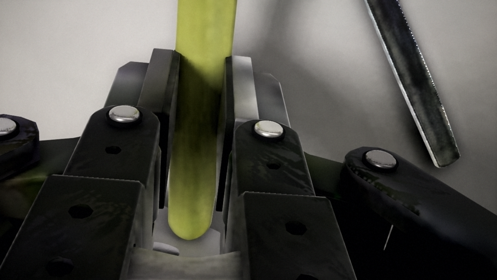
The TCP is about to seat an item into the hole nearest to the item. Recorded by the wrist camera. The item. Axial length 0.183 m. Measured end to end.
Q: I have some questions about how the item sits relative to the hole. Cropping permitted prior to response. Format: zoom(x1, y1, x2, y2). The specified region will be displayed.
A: zoom(110, 70, 320, 280)
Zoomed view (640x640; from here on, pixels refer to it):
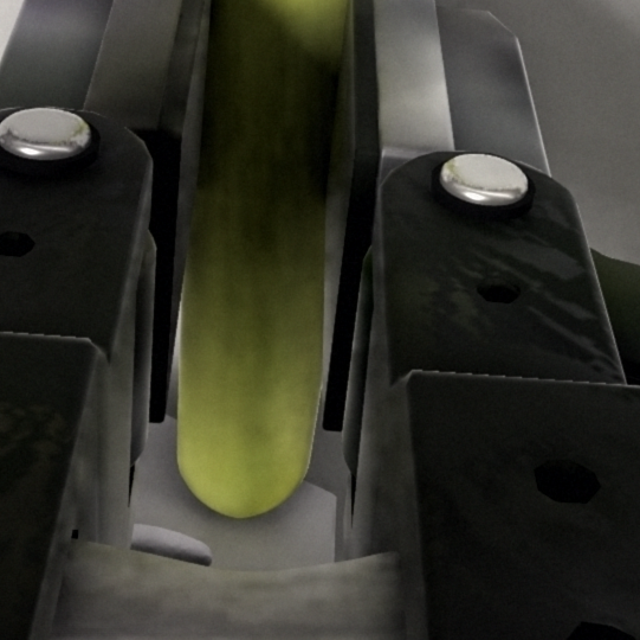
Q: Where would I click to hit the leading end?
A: [240, 495]
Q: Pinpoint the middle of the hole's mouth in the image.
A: [129, 553]
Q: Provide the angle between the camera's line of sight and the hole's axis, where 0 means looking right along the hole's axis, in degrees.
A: 47°
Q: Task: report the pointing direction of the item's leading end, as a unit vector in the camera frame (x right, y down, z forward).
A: [-0.12, 0.85, 0.51]
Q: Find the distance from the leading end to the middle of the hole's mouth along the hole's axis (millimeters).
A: 0.9 mm
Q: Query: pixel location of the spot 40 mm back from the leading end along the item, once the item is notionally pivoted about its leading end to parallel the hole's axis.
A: [272, 140]
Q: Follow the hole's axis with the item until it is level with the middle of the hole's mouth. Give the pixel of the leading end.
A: [239, 502]
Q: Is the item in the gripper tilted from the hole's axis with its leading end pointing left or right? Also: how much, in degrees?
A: 0°
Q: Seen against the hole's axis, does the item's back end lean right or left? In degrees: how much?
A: 0°
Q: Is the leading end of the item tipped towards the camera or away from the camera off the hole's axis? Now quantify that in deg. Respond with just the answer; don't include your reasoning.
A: Away, 1°
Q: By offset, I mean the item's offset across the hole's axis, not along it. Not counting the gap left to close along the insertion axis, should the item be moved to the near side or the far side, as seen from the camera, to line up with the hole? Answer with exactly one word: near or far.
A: near
